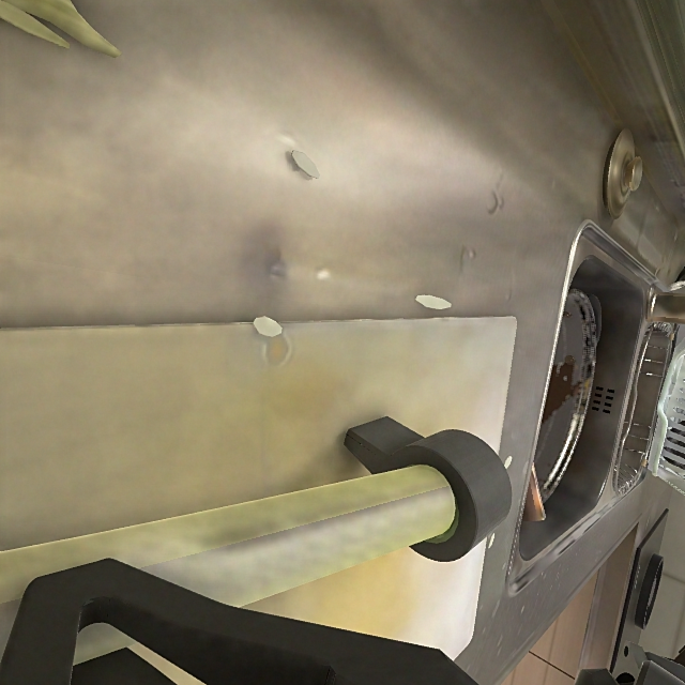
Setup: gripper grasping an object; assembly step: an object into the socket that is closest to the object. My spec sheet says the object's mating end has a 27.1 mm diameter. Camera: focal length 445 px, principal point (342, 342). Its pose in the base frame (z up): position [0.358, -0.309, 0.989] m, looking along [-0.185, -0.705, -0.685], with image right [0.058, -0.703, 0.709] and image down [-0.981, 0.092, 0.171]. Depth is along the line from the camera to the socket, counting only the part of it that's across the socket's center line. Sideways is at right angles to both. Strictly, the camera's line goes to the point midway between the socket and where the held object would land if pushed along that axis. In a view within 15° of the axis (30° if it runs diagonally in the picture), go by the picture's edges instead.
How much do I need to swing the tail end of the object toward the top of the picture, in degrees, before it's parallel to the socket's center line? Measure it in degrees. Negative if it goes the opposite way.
-10

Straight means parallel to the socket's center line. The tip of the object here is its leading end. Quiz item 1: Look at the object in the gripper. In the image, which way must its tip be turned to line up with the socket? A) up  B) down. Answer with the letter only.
A

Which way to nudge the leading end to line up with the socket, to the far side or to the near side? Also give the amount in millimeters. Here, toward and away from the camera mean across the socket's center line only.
Far side, 5.1 mm

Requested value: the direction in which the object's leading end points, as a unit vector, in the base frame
[-0.15, -0.98, 0.10]

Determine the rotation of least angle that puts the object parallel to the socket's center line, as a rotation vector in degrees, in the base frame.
[6, 0, 9]

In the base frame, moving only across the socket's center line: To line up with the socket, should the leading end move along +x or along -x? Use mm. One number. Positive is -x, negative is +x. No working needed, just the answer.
4.2

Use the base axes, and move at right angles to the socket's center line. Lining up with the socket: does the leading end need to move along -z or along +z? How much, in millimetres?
-z, 3.1 mm

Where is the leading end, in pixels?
(427, 499)

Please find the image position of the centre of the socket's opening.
(424, 503)

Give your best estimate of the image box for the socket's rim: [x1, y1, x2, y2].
[396, 468, 454, 538]

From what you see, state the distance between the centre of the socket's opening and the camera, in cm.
19.6 cm

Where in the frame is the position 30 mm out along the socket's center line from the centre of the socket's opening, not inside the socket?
(376, 532)

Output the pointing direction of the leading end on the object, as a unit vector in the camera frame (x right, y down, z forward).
[0.75, 0.08, 0.66]

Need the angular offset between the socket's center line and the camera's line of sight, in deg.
42 degrees

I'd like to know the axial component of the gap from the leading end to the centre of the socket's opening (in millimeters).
2.6 mm

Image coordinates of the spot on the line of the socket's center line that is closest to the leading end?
(420, 505)

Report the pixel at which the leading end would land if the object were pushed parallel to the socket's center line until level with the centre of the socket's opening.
(431, 497)
